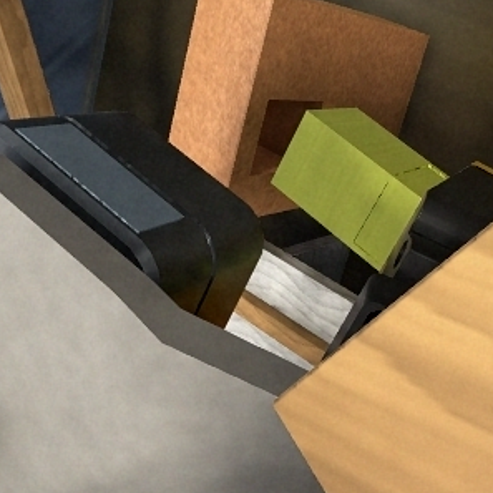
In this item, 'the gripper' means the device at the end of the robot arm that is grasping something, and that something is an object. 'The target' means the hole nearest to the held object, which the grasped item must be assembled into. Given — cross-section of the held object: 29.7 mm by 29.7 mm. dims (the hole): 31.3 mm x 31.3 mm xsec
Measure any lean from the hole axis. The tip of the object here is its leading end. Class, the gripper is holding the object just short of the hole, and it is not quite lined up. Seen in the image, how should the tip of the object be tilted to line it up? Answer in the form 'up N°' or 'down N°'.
down 11.0°
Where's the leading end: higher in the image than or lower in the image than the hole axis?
Higher
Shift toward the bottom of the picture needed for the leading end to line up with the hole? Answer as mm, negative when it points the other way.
2.4
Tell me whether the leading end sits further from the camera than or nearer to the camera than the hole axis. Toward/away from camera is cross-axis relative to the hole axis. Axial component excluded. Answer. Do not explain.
Nearer
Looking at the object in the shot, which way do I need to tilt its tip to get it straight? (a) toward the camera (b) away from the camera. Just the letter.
b
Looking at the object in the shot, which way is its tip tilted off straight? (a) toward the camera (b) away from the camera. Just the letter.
a
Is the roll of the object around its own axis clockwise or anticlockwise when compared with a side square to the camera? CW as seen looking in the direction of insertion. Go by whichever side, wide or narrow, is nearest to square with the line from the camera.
Anticlockwise
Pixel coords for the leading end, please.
[315, 143]
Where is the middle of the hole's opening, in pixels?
[288, 136]
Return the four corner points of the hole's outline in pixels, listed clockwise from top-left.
[268, 99], [323, 101], [304, 168], [249, 175]
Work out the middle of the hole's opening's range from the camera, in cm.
24.0 cm
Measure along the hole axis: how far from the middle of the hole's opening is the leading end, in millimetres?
26.3 mm
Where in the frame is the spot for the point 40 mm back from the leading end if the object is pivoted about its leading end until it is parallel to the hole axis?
[406, 187]
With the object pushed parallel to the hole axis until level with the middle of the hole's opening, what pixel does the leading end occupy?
[262, 117]
